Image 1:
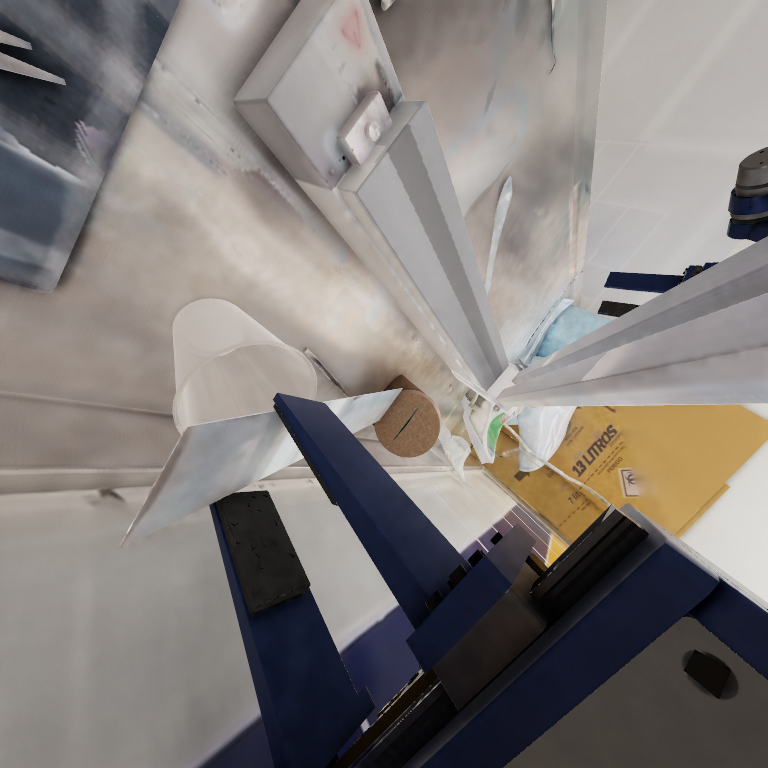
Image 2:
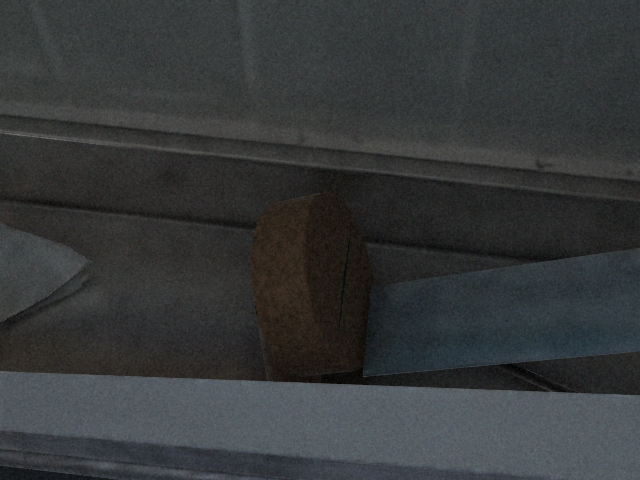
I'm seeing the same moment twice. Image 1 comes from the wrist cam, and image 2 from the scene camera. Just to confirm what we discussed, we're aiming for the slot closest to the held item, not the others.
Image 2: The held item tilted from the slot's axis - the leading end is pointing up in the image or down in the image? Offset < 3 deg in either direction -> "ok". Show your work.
Leading end at (367, 329)
50 mm back along its center line: (473, 316)
If it were straight, that would be at (472, 315)
The difference has a component of 1.6 px down in the image
At about 2.28 px/mm, that's 1.6 / 2.28 = 0.7 mm
Its tail end leans asin(0.7 / 50) = 1° that way, so its leading end points up in the image
Answer: ok
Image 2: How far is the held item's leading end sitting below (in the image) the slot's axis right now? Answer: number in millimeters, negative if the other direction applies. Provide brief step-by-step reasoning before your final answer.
Leading end at (367, 329), slot at (344, 279)
Gap along the axis ≈ 0.4 mm
Pushed straight in, it lands at (366, 329)
Its miss has a component of 52.4 px down in the image
Scale that way ≈ 2.19 px/mm
Offset = 52.4 / 2.19 = 23.9 mm
Answer: 23.9
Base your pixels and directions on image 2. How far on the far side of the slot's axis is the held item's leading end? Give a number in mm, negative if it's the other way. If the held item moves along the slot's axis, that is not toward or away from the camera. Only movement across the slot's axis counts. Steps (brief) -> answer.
Image 2: leading end at (367, 329), slot at (344, 279)
Image 1: leading end at (390, 404), slot at (405, 424)
Let g be the gap along the axis, d the offset away from image 2's camera, and s the offset downward in image 2
s ≈ 24.0 mm
In image 2 it looks 6.7 mm out along the axis: 0.93 g + 0.36 d - 0.02 s = 6.7
In image 1 it looks -30.1 mm across the axis (down is positive): -0.69 d - 0.73 s = -30.1
Solving: g = 0.7 mm, d = 18.2 mm
Answer: 18.2
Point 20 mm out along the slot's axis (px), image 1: (402, 427)
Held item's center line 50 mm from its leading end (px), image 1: (378, 408)
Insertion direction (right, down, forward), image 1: [0.27, -0.04, 0.96]
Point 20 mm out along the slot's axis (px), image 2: (386, 272)
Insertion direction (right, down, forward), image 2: [-0.91, 0.17, 0.39]
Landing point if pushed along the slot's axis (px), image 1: (391, 404)
